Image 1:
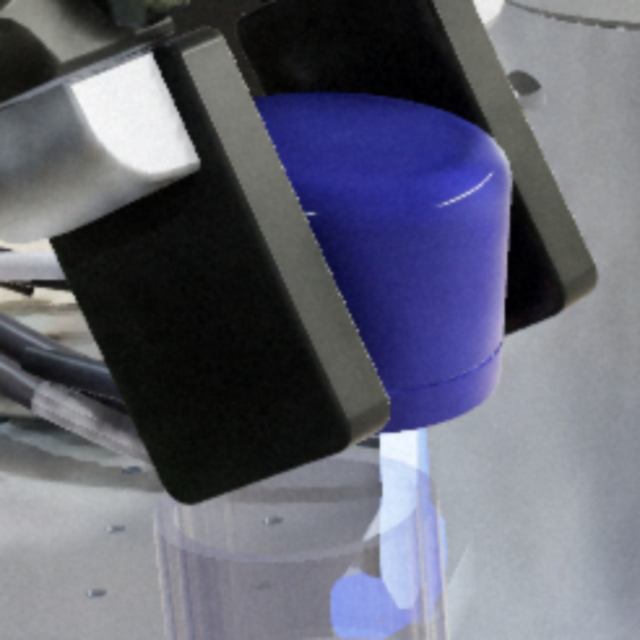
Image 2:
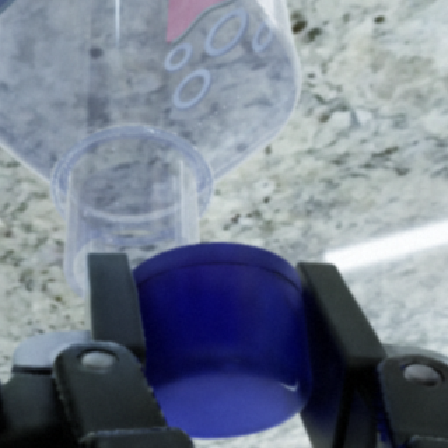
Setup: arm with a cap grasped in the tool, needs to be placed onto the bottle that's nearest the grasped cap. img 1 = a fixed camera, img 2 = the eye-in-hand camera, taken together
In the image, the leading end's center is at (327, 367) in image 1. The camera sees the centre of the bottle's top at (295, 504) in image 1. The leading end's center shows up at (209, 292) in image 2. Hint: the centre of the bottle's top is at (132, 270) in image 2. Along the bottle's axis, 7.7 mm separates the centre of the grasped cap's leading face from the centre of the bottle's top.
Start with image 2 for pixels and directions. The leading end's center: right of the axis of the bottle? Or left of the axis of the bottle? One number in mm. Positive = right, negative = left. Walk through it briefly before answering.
Leading end at (209, 292), bottle at (132, 270)
Gap along the axis ≈ 7.7 mm
Pushed straight on, it lands at (207, 258)
Its miss has a component of 75.1 px right
Scale that way ≈ 5.54 px/mm
Offset = 75.1 / 5.54 = 13.6 mm
So: 13.6

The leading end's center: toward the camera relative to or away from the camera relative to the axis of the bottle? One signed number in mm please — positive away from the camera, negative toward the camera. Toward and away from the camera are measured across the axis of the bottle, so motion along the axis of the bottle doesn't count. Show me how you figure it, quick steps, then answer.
Image 2: leading end at (209, 292), bottle at (132, 270)
Image 1: leading end at (327, 367), bottle at (295, 504)
Let g be the gap along the axis, d the offset away from image 2's camera, and s the offset to the right in image 2
s ≈ 13.5 mm
In image 2 it looks 3.9 mm out along the axis: 0.76 g + 0.65 d - 0.03 s = 3.9
In image 1 it looks 12.2 mm out along the axis: 0.92 g - 0.17 d + 0.34 s = 12.2
Solving: g = 7.8 mm, d = -2.5 mm
So: -2.5

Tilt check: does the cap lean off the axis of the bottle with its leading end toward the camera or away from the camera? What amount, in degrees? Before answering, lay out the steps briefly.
If it were straight, the cap would be seen about 51° from end-on
It's seen about 59° from end-on
Its back end leans 59 - 51 = 8° away from the camera, so its leading end points toward the camera
So: toward, 8°

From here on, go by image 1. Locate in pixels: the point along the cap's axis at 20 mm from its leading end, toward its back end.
(338, 159)

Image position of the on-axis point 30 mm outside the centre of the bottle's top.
(264, 179)

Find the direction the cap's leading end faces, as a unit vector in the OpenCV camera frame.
[-0.03, 0.91, 0.42]

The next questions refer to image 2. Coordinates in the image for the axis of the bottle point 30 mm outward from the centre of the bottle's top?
(133, 410)

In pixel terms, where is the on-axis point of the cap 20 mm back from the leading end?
(217, 396)

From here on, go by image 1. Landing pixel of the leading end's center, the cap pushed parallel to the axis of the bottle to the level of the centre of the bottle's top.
(334, 445)

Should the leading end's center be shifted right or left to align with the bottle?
left

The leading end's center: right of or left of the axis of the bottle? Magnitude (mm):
right, 4.0 mm
